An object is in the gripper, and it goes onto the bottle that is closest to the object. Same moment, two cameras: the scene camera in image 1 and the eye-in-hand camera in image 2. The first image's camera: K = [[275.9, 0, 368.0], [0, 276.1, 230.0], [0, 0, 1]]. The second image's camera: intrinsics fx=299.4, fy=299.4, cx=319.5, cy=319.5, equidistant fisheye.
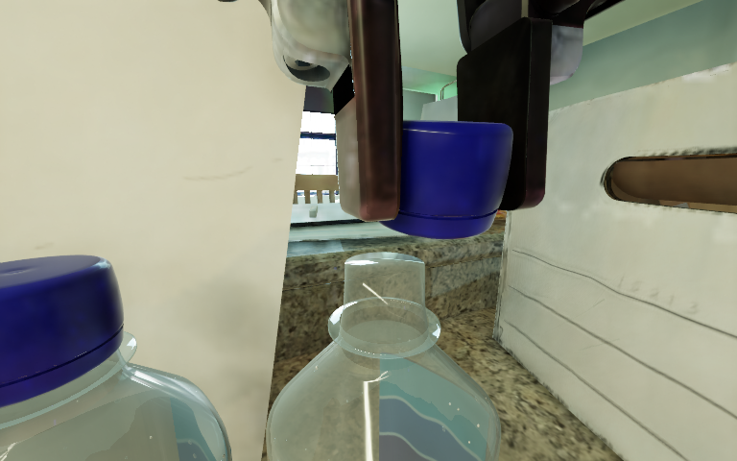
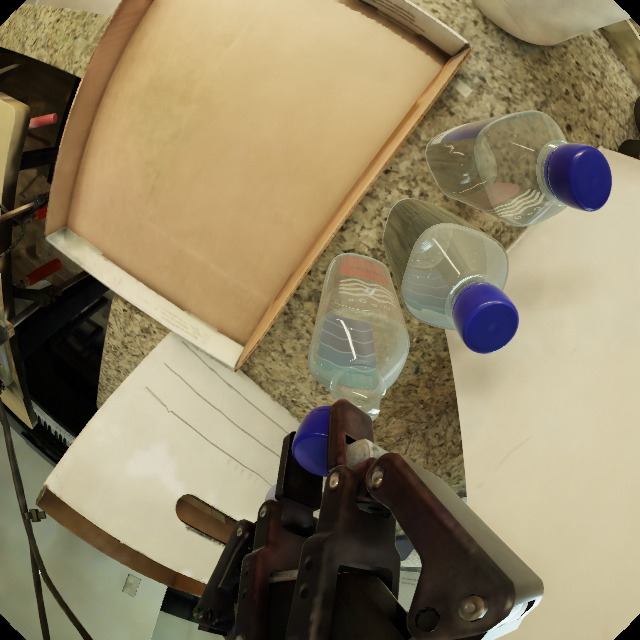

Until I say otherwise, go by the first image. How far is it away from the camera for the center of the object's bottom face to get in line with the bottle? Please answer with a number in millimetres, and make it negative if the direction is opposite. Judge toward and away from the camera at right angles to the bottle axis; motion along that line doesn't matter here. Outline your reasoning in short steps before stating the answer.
The first image: leading end at (429, 216), bottle at (384, 262)
The second image: leading end at (331, 427), bottle at (358, 411)
Let g be the gap along the axis, d the offset away from the first image's camera, and s the offset to the right in the first image
s ≈ 11.4 mm
In the first image it looks 11.3 mm out along the axis: 0.96 g + 0.3 d - 0.02 s = 11.3
In the second image it looks 8.0 mm out along the axis: 0.74 g + 0.65 d + 0.2 s = 8.0
Solving: g = 14.4 mm, d = -7.6 mm
So: 7.6
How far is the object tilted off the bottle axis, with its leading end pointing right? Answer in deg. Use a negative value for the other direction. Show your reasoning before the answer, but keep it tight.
Leading end at (429, 216)
20 mm back along its center line: (439, 130)
If it were straight, that would be at (432, 131)
The difference has a component of 5.2 px right
At about 4.55 px/mm, that's 5.2 / 4.55 = 1.1 mm
Its rear end leans asin(1.1 / 20) = 3° that way, so its leading end points left
So: -3
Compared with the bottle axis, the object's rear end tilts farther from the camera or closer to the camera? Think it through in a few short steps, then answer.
If it were straight, the object would be seen about 82° from end-on
It's seen about 71° from end-on
Its rear end leans 82 - 71 = 11° closer to the camera, so its leading end points farther from the camera
So: closer
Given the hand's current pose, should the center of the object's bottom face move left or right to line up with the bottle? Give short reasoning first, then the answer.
Leading end at (429, 216), bottle at (384, 262)
Gap along the axis ≈ 14.5 mm
Pushed straight on, it lands at (427, 272)
Its miss has a component of 42.4 px right
Scale that way ≈ 3.71 px/mm
Offset = 42.4 / 3.71 = 11.4 mm
So: left
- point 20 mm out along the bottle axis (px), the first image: (385, 192)
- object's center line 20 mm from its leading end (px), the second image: (323, 455)
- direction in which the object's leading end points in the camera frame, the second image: [0.22, -0.34, 0.91]
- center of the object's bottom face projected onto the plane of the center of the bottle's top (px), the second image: (333, 406)
